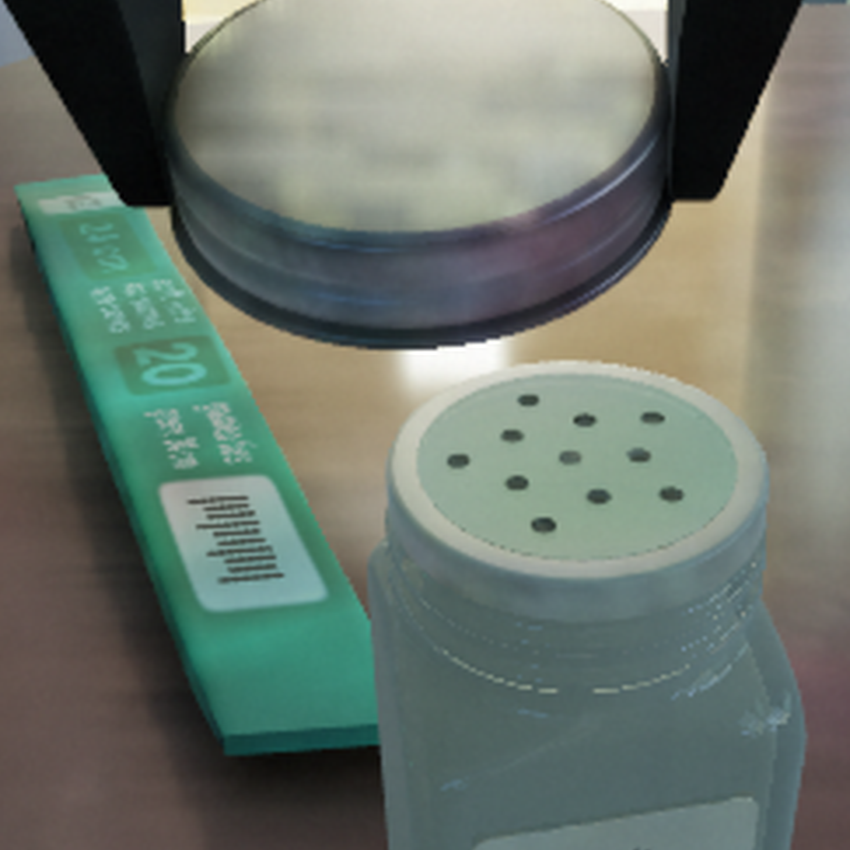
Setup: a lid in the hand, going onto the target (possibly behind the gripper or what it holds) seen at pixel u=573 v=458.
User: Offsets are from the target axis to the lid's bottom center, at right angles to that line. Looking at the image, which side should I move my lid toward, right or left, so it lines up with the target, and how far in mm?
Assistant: Right, 14.2 mm
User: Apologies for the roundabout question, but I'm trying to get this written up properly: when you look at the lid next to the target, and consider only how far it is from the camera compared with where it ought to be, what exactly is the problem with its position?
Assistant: It's too close to the camera
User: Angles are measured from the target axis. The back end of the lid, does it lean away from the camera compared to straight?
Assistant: No
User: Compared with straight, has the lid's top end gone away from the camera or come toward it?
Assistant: Toward
